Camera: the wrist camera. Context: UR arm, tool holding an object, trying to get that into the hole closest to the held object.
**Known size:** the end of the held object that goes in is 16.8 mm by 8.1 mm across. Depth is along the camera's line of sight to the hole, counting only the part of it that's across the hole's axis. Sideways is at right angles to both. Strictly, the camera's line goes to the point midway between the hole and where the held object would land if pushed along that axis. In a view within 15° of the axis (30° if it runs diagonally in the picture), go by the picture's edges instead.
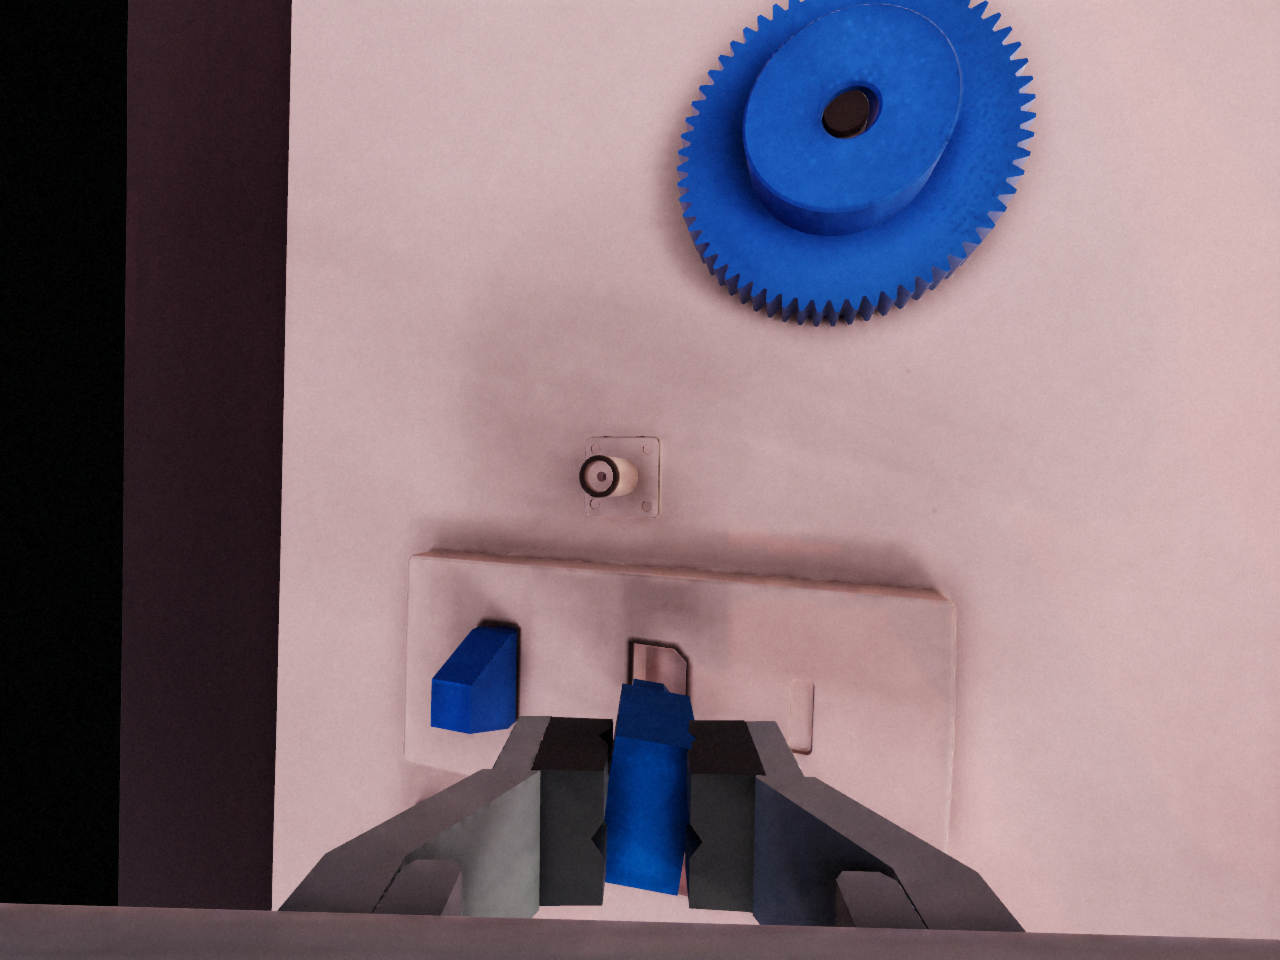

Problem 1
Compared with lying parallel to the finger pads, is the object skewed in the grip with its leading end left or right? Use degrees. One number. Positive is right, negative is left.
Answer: 0.2
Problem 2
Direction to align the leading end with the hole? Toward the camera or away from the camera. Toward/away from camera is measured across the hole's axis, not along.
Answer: Toward
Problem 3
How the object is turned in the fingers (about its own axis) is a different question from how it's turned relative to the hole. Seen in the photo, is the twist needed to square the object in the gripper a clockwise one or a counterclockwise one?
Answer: It's a counterclockwise twist.
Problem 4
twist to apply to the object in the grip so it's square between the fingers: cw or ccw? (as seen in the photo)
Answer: ccw
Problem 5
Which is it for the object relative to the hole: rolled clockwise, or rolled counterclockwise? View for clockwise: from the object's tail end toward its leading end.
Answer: Clockwise
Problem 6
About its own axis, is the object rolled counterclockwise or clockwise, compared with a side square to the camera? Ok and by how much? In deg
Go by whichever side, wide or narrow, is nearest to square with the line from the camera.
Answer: Clockwise, 8.7°
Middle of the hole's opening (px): [658, 694]
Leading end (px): [646, 724]
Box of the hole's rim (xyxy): [630, 644, 686, 744]
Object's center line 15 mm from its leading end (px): [646, 772]
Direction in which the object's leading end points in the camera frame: [0.02, -0.03, 1.00]
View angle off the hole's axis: 26.5°
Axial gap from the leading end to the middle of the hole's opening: 10 mm
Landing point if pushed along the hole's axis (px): [658, 703]
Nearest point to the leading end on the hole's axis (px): [645, 715]
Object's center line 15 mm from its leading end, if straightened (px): [622, 767]
